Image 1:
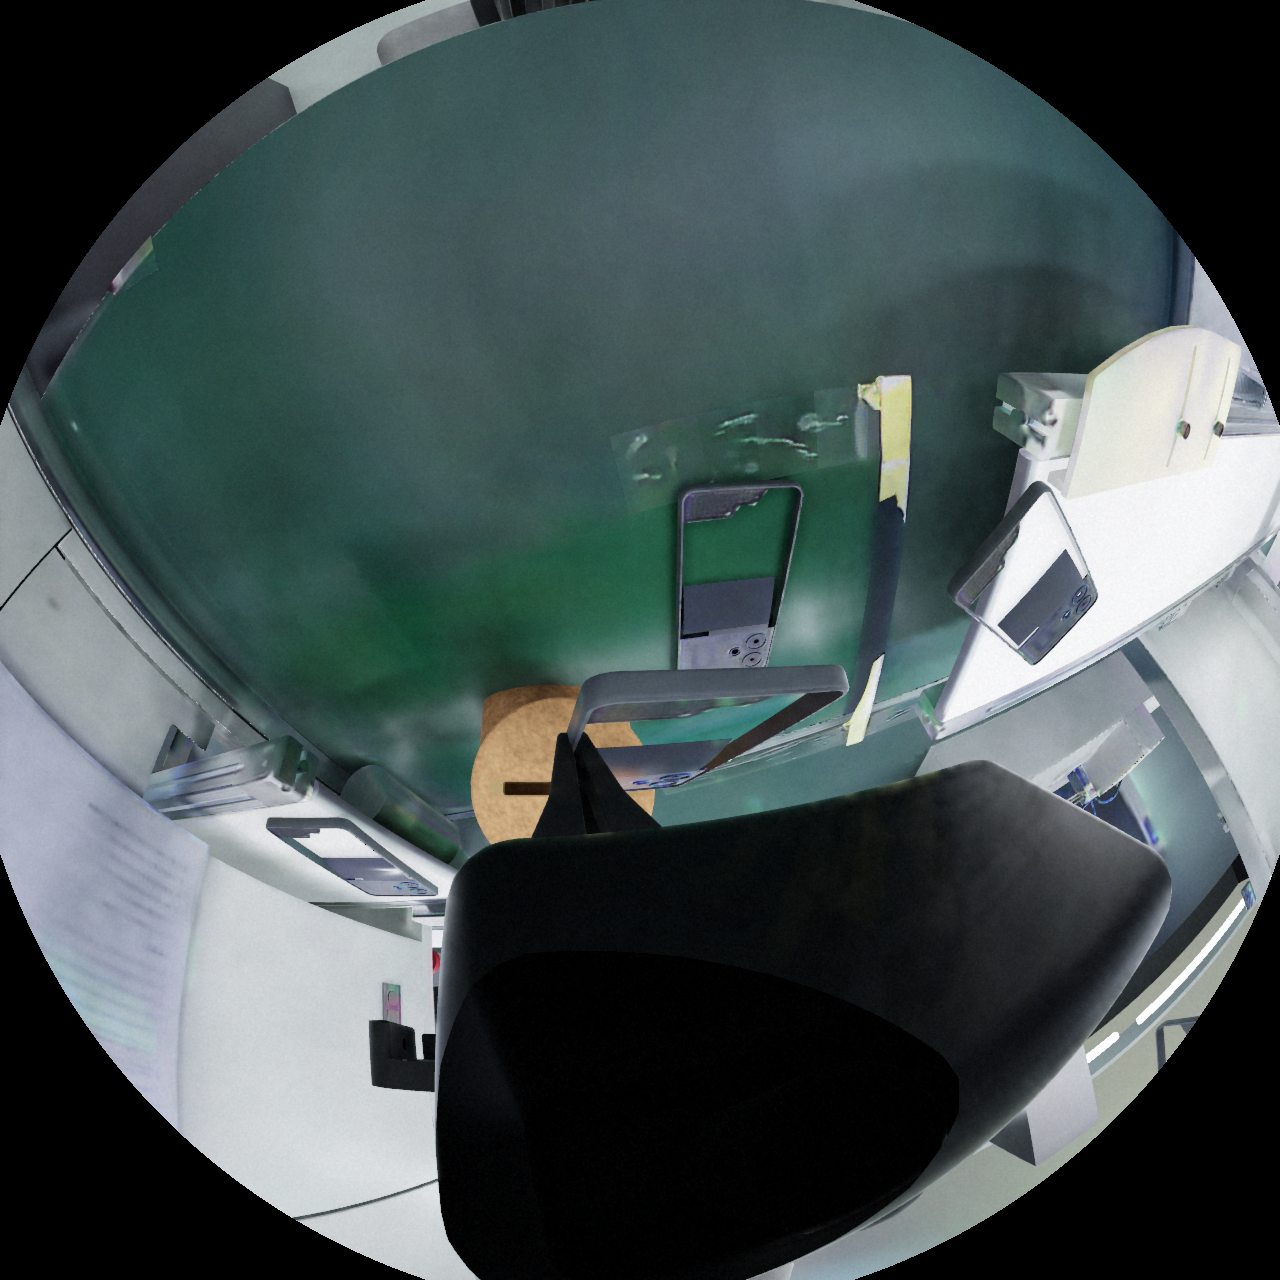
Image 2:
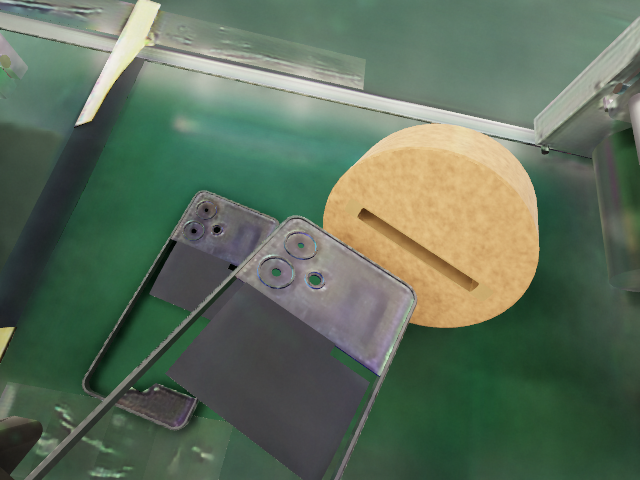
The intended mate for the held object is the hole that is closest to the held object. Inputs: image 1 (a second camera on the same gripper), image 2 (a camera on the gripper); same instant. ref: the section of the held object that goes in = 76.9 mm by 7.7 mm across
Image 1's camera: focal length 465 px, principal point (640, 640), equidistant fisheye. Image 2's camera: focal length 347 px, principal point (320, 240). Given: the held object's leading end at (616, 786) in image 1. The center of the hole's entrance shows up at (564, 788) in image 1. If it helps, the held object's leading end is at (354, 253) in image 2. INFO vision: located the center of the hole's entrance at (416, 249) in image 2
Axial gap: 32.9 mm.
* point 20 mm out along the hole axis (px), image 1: (566, 788)
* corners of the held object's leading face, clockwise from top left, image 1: (556, 783), (672, 775), (674, 787), (557, 796)
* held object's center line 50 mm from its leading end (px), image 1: (635, 769)
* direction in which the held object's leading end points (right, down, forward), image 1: [-0.22, 0.46, 0.86]
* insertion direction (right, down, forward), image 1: [-0.23, 0.32, 0.92]
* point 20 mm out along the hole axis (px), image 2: (407, 269)
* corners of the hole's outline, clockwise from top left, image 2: (362, 207), (480, 284), (470, 292), (356, 217)
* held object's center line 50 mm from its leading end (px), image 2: (303, 327)
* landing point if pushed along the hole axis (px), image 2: (375, 222)
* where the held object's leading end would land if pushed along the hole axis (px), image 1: (607, 787)
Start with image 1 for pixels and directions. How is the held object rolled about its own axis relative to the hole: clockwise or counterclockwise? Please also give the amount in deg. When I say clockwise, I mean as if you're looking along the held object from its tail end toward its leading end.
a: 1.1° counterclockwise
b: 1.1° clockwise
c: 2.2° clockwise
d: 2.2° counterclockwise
d
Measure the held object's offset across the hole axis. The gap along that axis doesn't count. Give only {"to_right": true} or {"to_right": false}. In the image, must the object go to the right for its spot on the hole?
{"to_right": false}
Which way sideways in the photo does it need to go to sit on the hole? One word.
left
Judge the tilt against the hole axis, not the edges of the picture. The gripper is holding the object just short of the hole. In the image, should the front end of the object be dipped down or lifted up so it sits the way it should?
up
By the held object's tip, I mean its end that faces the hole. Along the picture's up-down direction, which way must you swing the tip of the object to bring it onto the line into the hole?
Upward
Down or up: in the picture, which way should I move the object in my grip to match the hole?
down
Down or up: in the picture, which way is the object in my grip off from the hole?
up
